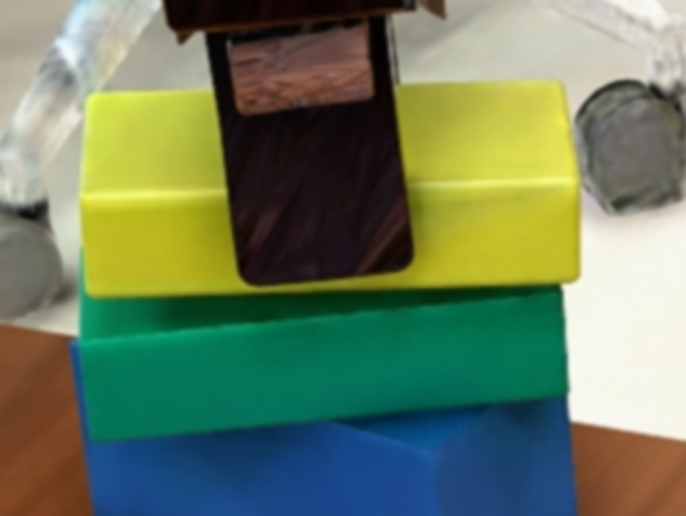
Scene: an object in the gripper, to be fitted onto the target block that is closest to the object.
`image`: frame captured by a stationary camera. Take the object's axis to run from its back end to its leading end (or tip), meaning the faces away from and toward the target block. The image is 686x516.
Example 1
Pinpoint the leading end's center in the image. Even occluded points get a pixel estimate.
(330, 240)
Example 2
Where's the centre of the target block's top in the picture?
(315, 265)
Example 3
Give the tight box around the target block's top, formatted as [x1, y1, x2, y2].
[76, 192, 565, 342]
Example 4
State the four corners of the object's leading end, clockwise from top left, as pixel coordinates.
(92, 195), (564, 181), (581, 288), (84, 303)
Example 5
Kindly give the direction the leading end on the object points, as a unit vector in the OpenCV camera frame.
[0.05, 0.89, 0.45]
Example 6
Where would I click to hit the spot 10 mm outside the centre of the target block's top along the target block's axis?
(307, 195)
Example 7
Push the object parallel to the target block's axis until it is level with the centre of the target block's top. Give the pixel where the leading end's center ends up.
(334, 280)
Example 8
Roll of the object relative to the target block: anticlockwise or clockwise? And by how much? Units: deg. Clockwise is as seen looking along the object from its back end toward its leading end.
clockwise, 2°
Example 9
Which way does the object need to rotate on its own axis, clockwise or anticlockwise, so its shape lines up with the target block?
anticlockwise
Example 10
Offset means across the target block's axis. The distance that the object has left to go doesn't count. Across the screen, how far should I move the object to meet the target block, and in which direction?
2.2 mm to the left
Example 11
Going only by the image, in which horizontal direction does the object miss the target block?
Rightward
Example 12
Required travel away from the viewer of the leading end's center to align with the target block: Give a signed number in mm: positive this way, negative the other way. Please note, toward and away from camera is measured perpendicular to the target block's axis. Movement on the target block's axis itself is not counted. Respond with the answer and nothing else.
4.6
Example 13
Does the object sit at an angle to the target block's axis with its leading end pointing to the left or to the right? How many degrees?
left, 4°
